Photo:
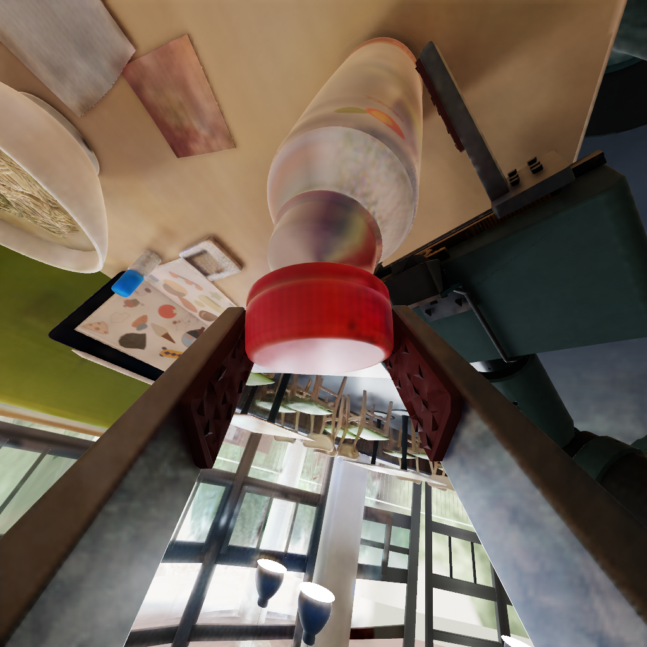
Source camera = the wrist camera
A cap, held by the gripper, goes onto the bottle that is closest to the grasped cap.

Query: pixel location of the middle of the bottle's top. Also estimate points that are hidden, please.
x=318, y=271
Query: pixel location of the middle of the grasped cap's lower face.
x=318, y=305
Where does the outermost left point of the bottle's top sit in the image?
x=265, y=253
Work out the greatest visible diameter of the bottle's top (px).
109 px
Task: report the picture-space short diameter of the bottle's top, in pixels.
77 px
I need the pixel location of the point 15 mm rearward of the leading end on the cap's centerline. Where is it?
x=319, y=352
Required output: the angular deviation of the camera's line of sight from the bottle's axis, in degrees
47°
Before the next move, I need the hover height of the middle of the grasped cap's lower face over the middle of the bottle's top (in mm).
13.7 mm
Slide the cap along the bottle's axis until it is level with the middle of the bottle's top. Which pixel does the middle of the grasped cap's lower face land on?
x=328, y=272
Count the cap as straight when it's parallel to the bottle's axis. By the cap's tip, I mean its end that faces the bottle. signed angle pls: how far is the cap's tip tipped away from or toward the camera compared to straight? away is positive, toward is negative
-5°
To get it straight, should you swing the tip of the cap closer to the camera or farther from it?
farther
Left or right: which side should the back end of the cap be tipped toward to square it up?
Left
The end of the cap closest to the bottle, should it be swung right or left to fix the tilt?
It should be swung right.
